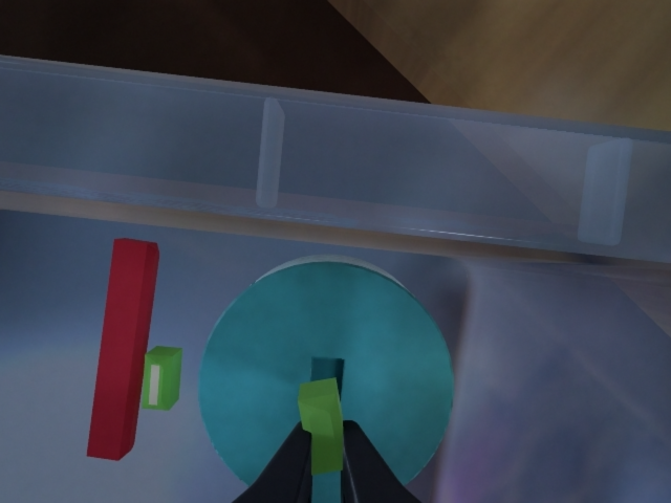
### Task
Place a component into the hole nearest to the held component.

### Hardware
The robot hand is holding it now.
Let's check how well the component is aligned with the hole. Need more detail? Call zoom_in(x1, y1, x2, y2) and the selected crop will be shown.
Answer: zoom_in(230, 330, 380, 480)
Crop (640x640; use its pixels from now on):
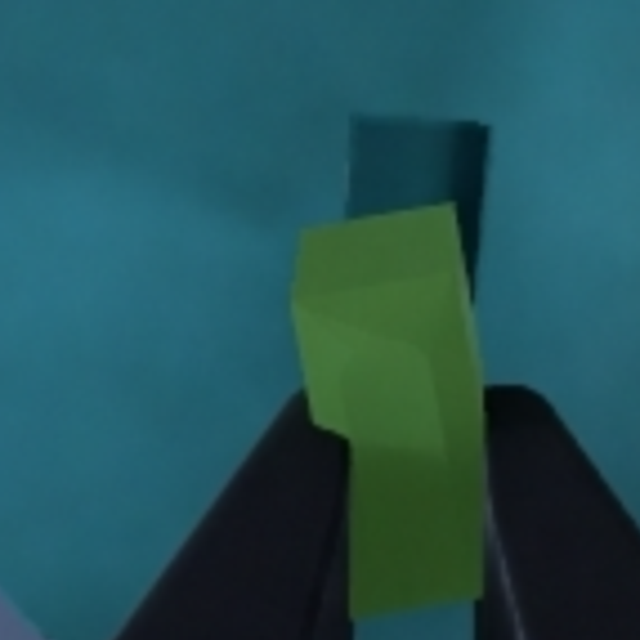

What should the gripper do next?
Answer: Twist the component 15 deg clockwise, as seen from its rear end. Then push it straight in.

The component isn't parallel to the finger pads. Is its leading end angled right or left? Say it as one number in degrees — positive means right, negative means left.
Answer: 0
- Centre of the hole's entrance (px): (411, 254)
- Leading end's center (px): (404, 363)
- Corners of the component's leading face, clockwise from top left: (301, 228), (453, 202), (506, 496), (356, 522)
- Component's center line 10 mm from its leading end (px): (402, 451)
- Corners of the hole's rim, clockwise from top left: (351, 113), (493, 124), (471, 395), (329, 384)
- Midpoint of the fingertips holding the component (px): (415, 484)
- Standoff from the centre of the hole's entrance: 18 mm
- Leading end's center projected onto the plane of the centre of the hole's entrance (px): (410, 249)
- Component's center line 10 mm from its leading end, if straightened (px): (400, 445)
